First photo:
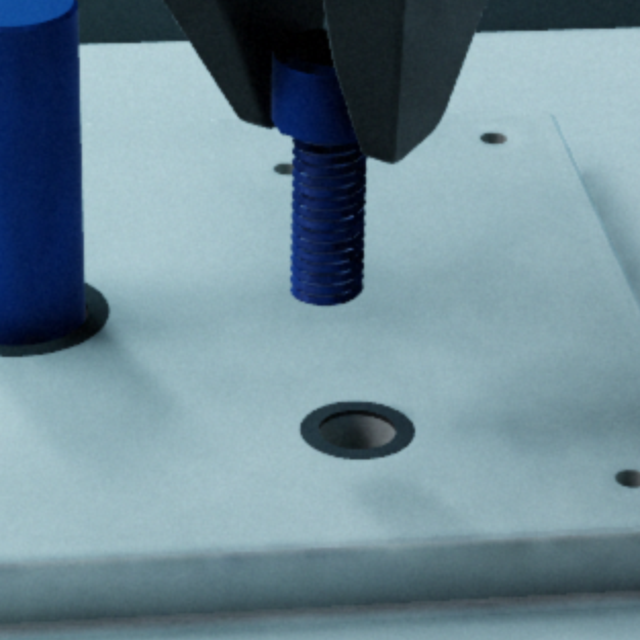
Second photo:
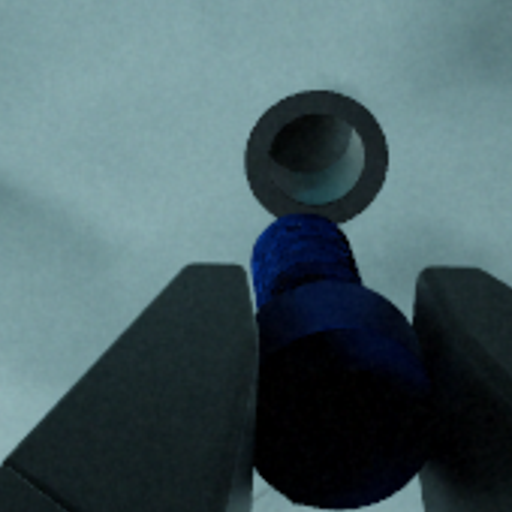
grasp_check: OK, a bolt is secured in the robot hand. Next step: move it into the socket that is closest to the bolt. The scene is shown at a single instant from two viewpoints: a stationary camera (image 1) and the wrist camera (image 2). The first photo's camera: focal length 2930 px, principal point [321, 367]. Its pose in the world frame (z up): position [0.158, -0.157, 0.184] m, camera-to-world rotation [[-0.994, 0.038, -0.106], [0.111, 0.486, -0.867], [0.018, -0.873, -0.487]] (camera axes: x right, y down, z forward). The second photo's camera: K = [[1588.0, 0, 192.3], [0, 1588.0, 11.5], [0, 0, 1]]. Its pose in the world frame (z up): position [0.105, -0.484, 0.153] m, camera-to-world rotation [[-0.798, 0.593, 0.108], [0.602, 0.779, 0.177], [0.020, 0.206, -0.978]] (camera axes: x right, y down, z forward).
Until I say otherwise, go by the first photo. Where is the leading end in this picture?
[326, 289]
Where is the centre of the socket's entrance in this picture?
[357, 429]
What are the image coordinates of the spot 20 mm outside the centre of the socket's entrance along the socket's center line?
[361, 272]
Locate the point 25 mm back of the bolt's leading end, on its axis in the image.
[331, 80]
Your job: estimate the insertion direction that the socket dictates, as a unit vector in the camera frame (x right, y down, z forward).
[-0.02, 0.87, 0.49]
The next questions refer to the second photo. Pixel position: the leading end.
[300, 257]
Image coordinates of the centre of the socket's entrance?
[316, 160]
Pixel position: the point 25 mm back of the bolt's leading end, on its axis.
[335, 397]
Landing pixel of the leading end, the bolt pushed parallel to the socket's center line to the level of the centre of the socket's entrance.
[283, 186]
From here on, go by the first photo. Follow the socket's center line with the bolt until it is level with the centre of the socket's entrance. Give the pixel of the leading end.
[323, 431]
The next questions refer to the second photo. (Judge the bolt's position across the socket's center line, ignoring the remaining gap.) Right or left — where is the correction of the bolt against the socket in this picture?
Right
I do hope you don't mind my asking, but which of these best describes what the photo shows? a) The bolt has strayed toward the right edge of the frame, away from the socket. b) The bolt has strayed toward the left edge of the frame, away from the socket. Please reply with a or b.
b
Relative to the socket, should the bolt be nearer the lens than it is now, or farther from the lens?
Nearer
